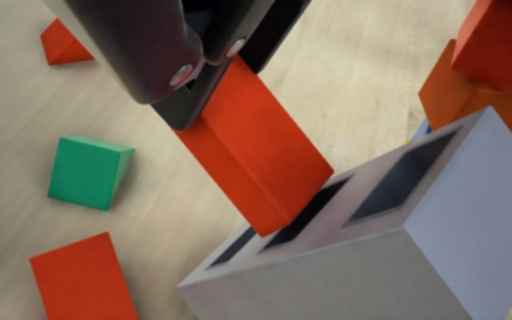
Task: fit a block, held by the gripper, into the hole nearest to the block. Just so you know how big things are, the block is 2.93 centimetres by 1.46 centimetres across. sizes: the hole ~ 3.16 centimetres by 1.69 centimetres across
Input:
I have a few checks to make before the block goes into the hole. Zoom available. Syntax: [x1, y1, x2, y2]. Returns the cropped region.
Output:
[150, 50, 390, 290]
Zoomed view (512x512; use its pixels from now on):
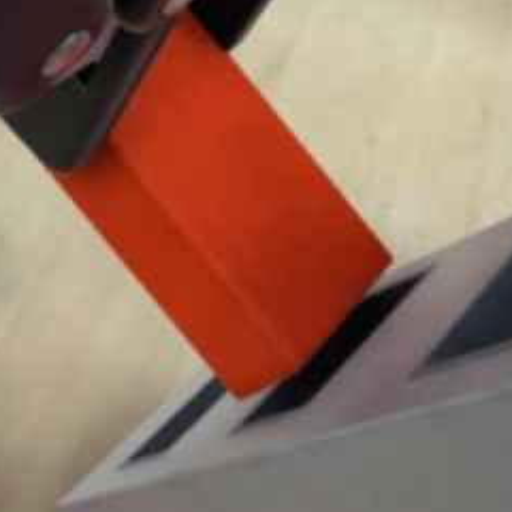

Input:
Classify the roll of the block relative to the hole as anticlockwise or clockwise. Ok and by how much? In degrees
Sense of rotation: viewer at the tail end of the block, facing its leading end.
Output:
Anticlockwise, 8°

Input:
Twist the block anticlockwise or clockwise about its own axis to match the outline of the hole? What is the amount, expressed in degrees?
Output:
Clockwise, 8°

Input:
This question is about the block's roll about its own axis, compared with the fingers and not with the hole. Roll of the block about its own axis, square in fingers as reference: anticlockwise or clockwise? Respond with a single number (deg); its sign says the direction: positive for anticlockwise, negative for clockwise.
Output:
9

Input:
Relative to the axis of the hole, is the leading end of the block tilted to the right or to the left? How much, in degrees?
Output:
Right, 2°

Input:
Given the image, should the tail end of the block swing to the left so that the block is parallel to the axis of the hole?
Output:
No

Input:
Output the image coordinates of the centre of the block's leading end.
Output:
(320, 329)

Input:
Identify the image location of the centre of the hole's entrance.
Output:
(335, 347)

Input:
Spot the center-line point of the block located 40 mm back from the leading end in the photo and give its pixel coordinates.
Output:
(142, 112)

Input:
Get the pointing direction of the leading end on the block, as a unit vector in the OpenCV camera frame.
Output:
[0.63, 0.77, 0.04]

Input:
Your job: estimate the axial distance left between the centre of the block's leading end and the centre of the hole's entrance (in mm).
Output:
3.4 mm

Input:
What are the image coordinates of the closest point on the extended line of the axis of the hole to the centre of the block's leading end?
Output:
(321, 328)

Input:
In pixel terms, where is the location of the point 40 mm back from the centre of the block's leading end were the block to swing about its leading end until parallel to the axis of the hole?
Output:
(148, 106)

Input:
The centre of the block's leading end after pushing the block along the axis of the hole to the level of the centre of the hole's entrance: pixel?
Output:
(334, 348)
